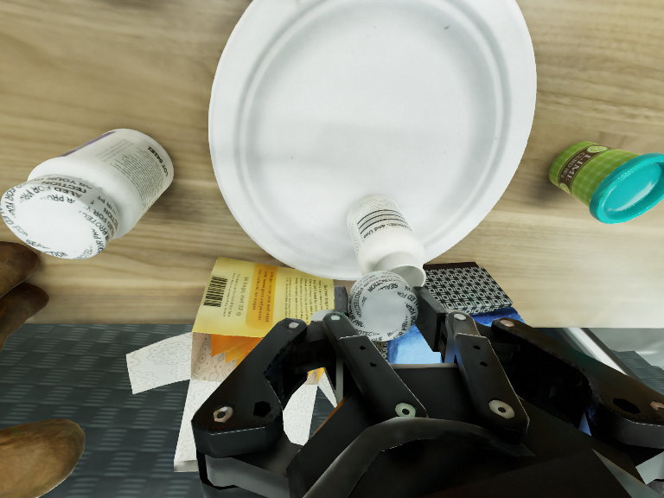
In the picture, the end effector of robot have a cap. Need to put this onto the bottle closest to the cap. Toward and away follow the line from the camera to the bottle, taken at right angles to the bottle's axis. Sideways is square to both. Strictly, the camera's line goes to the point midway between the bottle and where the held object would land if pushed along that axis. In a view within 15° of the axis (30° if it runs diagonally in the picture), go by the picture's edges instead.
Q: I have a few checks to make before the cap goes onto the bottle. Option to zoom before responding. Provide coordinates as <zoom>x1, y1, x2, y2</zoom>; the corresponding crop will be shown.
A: <zoom>280, 230, 450, 400</zoom>
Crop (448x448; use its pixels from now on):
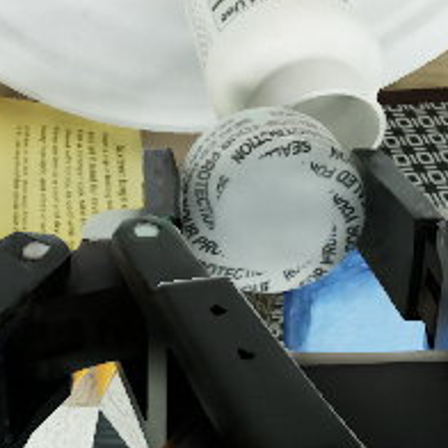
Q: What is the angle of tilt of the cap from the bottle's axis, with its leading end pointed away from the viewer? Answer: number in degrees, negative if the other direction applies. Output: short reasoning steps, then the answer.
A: If it were straight, the cap would be seen about 50° from end-on
It's seen about 30° from end-on
Its back end leans 50 - 30 = 20° toward the viewer, so its leading end points away from the viewer
So: 20
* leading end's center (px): (263,179)
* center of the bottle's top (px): (321,139)
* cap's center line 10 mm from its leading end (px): (270,201)
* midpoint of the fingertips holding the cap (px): (256,182)
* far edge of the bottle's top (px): (335,178)
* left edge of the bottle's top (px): (258,161)
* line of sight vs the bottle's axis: 49°
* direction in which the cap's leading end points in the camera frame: [0.00, -0.32, 0.95]
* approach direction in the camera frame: [-0.11, -0.61, 0.79]
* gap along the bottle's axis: 6.6 mm
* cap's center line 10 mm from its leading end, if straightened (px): (274,212)
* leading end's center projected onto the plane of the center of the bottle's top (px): (256,159)
